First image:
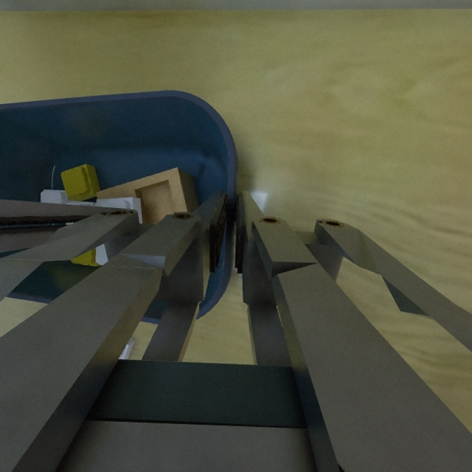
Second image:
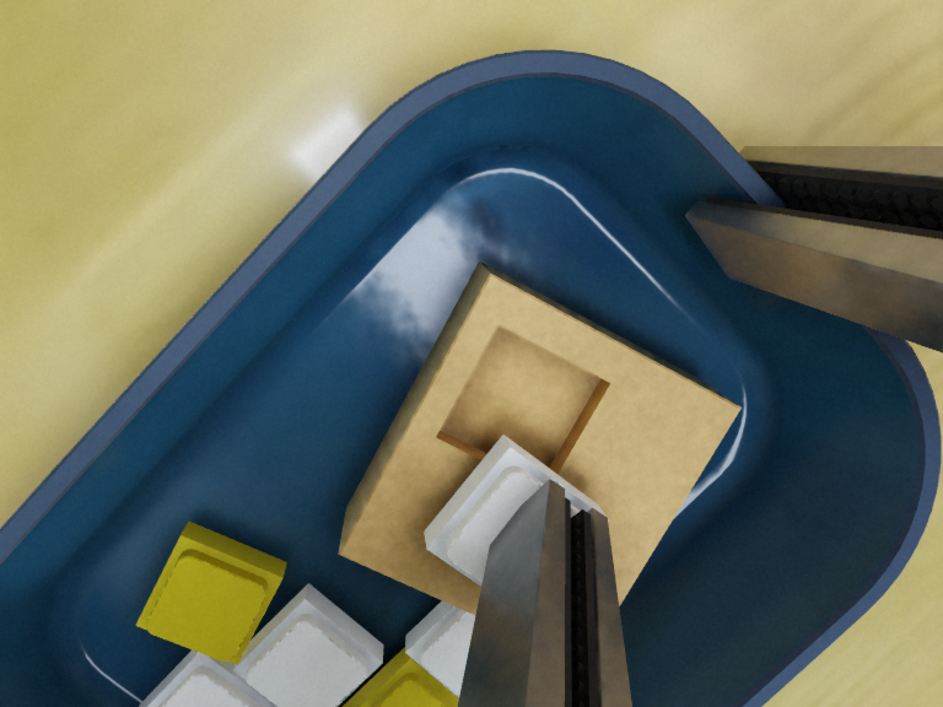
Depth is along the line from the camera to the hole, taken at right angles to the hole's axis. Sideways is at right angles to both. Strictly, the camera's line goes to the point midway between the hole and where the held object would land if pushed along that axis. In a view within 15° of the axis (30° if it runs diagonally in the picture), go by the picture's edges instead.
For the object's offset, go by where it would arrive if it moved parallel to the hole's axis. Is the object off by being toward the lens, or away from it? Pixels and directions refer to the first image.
Away from the lens, 19.8 mm.
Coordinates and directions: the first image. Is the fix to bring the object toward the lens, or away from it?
Toward the lens, 19.8 mm.
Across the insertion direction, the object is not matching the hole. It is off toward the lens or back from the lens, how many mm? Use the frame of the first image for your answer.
Back from the lens, 19.8 mm.
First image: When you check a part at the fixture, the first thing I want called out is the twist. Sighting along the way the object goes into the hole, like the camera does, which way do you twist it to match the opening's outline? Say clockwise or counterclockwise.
counterclockwise
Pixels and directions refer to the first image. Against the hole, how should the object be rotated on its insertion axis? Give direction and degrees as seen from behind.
Anticlockwise 10.5°
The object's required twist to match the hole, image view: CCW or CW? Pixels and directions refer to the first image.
CCW
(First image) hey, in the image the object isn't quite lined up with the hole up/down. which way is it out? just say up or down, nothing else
down
